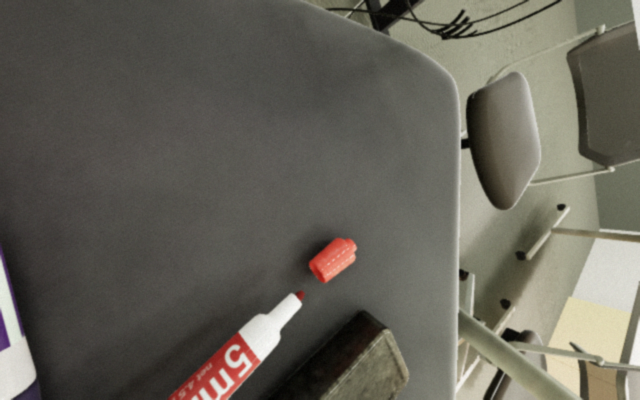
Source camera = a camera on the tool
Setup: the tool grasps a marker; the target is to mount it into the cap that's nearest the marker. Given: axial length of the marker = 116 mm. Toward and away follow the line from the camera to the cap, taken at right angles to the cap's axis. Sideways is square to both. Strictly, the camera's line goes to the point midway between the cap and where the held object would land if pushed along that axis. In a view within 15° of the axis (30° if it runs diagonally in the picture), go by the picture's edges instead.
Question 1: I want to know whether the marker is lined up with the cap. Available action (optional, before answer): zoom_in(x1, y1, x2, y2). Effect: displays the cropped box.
zoom_in(230, 250, 350, 370)
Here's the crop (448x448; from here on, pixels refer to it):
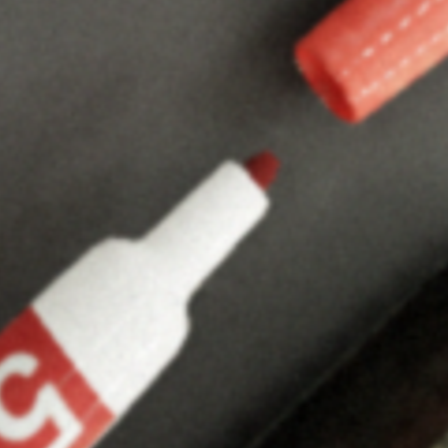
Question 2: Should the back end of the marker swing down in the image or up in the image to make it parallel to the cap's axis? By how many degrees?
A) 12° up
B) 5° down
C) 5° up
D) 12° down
C
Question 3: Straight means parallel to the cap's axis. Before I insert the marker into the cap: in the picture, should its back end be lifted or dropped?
Lifted
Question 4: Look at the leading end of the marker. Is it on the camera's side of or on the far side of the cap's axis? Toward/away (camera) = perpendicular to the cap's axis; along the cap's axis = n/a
camera's side
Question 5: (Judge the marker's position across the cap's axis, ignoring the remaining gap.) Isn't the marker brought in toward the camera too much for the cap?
Yes
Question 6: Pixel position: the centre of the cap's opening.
(324, 84)
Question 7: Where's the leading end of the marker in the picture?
(273, 157)
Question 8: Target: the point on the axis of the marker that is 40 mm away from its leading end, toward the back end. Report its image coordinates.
(40, 394)
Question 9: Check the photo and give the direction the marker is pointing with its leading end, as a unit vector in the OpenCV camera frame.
[0.68, -0.54, 0.50]
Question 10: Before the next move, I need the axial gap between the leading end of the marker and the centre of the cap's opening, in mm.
14.4 mm
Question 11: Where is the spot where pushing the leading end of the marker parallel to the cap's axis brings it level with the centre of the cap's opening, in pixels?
(347, 95)
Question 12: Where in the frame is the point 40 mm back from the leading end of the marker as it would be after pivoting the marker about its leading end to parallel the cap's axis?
(24, 367)
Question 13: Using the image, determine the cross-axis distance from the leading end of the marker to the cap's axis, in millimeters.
7.6 mm
